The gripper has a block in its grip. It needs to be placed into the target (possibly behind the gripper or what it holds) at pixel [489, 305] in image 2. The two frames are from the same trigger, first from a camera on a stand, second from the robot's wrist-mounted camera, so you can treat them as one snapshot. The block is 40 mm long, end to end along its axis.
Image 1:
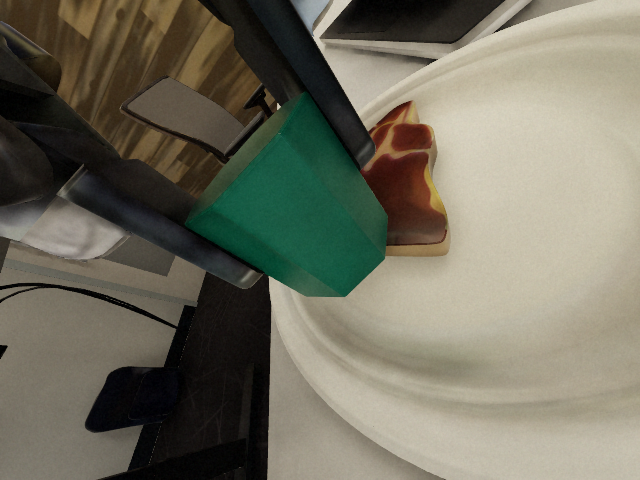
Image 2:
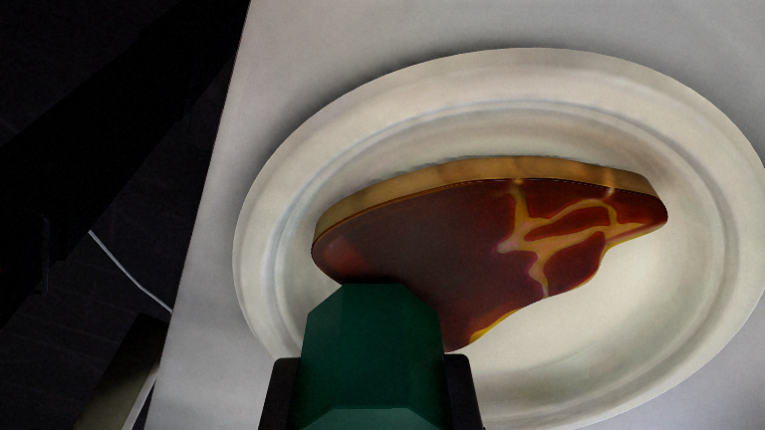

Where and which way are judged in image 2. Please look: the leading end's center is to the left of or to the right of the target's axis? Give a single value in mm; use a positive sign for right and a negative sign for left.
-34

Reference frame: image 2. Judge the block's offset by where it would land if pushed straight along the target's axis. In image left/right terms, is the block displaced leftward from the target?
Yes
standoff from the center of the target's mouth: 7 mm
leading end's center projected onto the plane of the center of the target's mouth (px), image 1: (345,253)
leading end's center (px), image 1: (336,246)

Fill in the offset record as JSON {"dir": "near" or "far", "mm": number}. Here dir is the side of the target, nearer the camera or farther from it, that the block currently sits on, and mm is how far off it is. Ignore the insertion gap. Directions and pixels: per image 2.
{"dir": "far", "mm": 3}

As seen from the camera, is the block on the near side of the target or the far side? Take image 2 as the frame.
far
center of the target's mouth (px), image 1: (398,180)
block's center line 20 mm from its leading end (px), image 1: (298,211)
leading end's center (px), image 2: (373,331)
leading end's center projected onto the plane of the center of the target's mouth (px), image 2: (374,314)
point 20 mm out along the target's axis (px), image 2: (499,362)
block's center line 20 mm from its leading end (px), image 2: (372,387)

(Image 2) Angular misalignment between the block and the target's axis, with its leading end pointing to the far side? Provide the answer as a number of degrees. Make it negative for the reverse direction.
6

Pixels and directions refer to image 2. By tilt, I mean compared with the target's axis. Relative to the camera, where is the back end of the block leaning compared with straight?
Toward the camera
